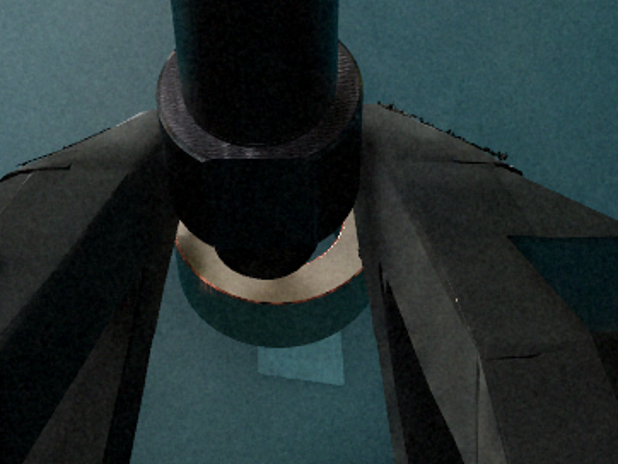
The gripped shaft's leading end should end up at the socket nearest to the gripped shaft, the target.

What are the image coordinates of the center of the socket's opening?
(277, 213)

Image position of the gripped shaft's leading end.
(264, 241)

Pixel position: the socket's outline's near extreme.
(280, 268)

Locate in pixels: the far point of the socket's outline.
(275, 160)

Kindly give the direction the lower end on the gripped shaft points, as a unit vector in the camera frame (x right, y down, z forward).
[0.05, 0.51, 0.86]

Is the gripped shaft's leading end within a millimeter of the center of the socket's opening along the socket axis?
No

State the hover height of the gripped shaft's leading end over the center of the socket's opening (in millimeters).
5 mm

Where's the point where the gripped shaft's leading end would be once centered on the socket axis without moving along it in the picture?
(277, 186)

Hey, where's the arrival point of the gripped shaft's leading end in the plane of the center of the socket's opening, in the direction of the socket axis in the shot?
(265, 266)

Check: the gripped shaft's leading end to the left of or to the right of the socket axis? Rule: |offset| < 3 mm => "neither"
neither

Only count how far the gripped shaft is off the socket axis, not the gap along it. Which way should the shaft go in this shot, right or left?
It should go right.

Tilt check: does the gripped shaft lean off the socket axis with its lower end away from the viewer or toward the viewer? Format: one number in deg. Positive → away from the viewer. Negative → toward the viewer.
0

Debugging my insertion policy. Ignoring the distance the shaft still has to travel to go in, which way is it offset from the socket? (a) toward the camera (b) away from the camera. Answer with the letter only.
a
